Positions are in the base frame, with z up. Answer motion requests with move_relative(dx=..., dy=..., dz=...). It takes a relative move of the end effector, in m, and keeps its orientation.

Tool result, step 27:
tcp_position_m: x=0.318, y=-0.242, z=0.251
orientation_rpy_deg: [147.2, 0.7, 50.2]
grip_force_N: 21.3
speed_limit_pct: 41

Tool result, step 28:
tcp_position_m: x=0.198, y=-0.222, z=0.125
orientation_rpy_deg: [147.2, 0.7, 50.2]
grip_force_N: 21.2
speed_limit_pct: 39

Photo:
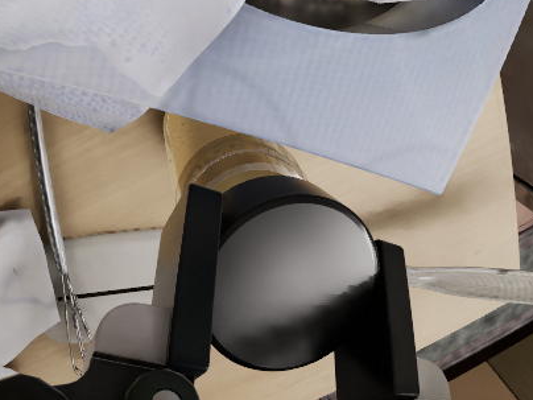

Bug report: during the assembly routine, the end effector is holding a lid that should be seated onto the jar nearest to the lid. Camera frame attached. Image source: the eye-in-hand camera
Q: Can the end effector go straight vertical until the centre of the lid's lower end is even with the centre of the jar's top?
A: move_relative(dx=0.000, dy=0.000, dz=-0.021)
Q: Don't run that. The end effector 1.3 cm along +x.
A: move_relative(dx=0.013, dy=0.000, dz=0.000)
